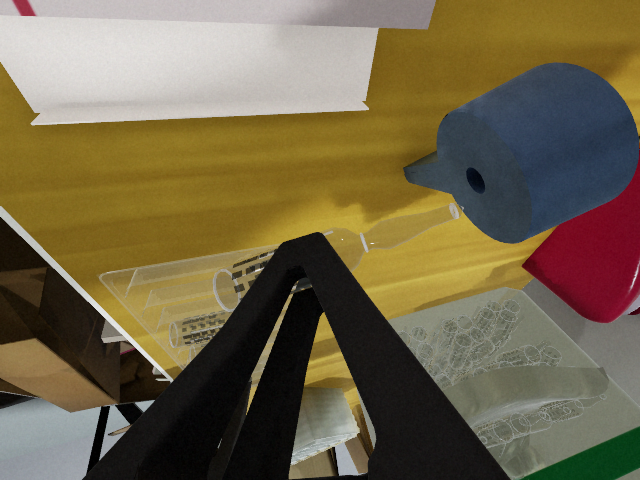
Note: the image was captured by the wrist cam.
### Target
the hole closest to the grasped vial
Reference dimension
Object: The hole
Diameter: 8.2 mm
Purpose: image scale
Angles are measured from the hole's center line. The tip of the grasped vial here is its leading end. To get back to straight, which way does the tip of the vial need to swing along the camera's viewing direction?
Away from the camera
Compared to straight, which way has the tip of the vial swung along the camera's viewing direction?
Toward the camera
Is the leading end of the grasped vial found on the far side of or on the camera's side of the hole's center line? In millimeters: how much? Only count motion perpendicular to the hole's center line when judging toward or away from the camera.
far side, 7.1 mm
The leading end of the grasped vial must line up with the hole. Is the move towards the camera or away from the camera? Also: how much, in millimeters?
towards, 7.1 mm
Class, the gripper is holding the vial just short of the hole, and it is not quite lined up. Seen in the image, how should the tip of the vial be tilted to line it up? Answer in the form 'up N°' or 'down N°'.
up 7.1°
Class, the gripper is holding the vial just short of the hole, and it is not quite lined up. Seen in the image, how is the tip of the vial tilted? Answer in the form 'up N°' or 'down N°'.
down 7.1°
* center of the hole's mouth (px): [475, 180]
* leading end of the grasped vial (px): [463, 207]
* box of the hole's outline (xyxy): [466, 167, 485, 193]
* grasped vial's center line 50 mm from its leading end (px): [313, 260]
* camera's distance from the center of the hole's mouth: 8.9 cm
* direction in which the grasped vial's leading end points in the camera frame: [0.93, -0.33, -0.18]
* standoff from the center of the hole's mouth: 3.4 mm
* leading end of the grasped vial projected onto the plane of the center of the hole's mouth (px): [474, 202]
